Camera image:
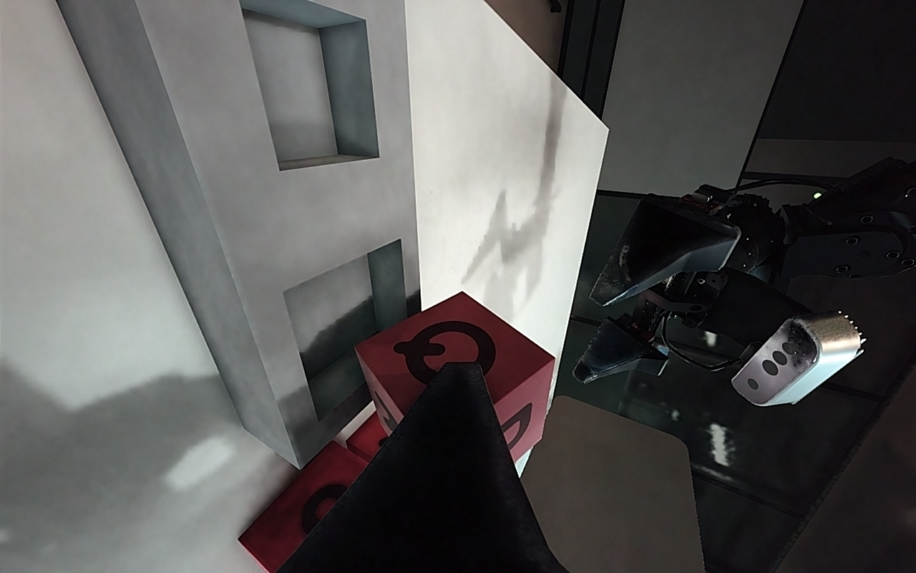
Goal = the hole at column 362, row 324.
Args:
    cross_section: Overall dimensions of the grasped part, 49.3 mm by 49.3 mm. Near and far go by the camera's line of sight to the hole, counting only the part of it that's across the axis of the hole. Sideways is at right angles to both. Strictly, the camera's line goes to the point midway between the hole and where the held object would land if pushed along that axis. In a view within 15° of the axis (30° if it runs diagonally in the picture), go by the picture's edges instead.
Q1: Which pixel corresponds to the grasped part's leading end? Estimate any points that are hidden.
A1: x=420, y=358

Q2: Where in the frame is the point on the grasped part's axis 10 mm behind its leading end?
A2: x=433, y=372

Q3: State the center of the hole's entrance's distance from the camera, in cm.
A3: 12.5 cm

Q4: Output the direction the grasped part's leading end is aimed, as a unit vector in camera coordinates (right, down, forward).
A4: [-0.61, -0.44, 0.66]

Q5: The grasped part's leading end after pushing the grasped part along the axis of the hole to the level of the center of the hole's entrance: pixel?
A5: x=400, y=350

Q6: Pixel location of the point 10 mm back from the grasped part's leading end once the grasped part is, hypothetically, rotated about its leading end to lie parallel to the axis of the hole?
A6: x=440, y=366

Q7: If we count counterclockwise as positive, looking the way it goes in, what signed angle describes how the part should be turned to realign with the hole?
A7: -9°

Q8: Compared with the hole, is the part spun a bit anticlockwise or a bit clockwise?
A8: anticlockwise

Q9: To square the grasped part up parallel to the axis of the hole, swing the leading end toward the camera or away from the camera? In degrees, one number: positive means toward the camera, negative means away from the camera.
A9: +13

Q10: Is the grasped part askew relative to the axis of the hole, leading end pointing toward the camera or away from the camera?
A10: away

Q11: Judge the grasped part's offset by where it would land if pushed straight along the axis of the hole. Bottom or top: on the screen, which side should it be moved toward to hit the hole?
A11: top

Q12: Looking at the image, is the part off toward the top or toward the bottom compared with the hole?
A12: It's off toward the bottom of the image.

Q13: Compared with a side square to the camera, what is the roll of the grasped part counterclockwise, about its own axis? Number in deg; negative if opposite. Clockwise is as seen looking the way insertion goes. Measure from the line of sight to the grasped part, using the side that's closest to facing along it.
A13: -21

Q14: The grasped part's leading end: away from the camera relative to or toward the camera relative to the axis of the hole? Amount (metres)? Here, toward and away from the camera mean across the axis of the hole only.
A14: away, 0.0312 m

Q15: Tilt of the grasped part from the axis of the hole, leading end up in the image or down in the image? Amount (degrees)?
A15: up, 19°
